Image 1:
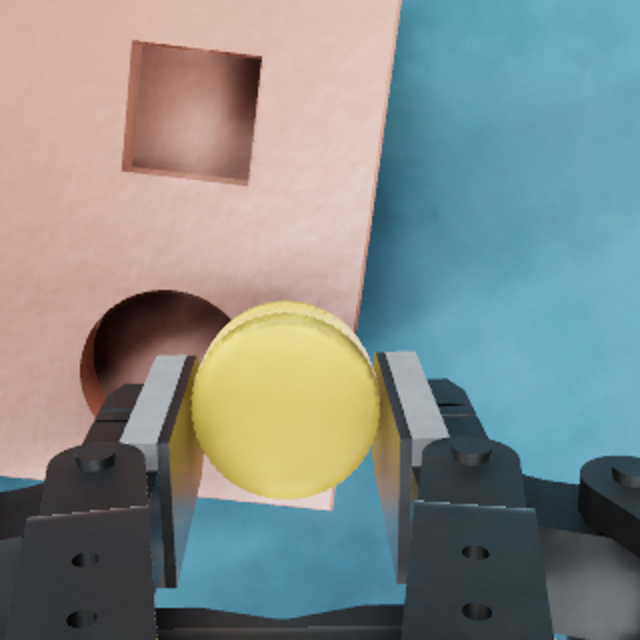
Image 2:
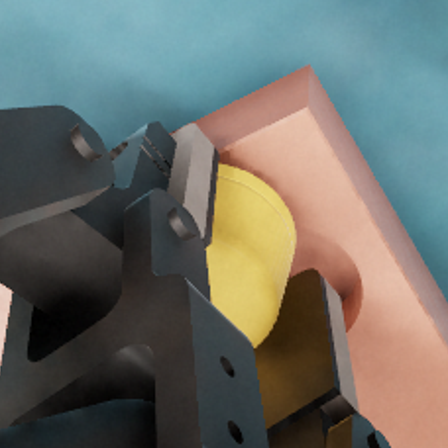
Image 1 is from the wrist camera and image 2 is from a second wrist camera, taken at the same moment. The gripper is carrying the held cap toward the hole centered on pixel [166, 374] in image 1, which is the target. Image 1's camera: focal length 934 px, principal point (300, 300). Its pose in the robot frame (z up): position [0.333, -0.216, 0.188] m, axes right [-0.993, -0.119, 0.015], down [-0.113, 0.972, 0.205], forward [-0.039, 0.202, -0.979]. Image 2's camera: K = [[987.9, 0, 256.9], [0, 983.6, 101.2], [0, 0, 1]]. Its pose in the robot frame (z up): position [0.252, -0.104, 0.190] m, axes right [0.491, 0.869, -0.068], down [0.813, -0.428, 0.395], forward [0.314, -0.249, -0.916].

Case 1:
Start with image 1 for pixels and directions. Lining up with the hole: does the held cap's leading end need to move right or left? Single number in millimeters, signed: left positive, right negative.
21.6
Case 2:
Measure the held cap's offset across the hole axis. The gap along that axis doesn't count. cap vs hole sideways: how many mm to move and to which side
21.6 mm, left
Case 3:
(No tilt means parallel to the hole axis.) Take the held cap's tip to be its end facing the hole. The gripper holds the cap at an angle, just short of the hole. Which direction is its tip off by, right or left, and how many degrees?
Right, 2 degrees
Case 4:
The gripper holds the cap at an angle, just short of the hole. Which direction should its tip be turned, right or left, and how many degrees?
Left, 2 degrees
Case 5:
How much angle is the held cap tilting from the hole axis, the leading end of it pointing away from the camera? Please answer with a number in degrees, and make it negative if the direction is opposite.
7
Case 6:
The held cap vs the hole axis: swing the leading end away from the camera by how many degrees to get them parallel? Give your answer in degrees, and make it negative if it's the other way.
-7
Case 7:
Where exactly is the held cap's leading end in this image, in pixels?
(286, 387)
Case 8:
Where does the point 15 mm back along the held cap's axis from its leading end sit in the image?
(286, 402)
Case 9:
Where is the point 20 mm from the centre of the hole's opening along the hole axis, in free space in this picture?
(151, 409)
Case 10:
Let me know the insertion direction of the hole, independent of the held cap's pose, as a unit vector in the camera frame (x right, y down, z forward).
[-0.02, -0.20, 0.98]
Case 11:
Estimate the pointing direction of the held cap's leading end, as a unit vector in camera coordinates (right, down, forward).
[-0.01, -0.07, 1.00]
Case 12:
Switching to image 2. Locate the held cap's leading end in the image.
(215, 232)
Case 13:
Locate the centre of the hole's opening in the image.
(283, 292)
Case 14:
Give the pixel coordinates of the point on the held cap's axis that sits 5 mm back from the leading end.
(209, 247)
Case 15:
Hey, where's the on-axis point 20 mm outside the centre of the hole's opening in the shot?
(279, 355)
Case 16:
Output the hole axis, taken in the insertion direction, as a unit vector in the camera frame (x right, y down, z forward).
[0.07, -0.39, 0.92]
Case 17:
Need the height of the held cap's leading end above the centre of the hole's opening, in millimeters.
7.1
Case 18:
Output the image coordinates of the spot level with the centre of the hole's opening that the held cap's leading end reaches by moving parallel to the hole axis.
(219, 213)
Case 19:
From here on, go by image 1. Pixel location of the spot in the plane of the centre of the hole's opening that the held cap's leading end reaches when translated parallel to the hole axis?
(286, 375)
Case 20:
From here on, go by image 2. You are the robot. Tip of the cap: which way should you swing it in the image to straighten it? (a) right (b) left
b
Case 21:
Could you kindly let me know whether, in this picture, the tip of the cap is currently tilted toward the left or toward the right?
The tip is tilted toward the right.
